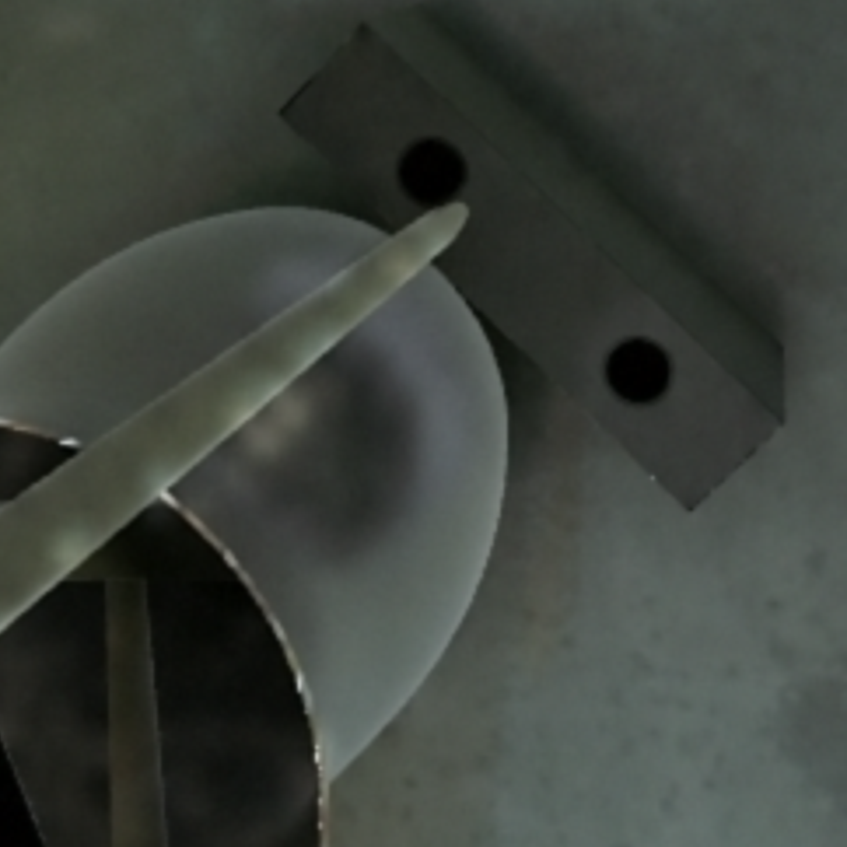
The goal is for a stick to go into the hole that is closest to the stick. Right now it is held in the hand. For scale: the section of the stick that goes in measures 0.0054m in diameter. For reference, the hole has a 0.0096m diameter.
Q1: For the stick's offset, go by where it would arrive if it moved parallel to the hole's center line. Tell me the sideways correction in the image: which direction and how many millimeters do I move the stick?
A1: Left, 6 mm
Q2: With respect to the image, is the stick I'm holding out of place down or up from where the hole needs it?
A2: down
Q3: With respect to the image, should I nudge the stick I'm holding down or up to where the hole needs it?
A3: up
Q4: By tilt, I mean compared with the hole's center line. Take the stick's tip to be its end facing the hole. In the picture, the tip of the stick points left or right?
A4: right
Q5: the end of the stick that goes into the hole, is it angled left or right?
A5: right
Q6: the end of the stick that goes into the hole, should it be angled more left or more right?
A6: left
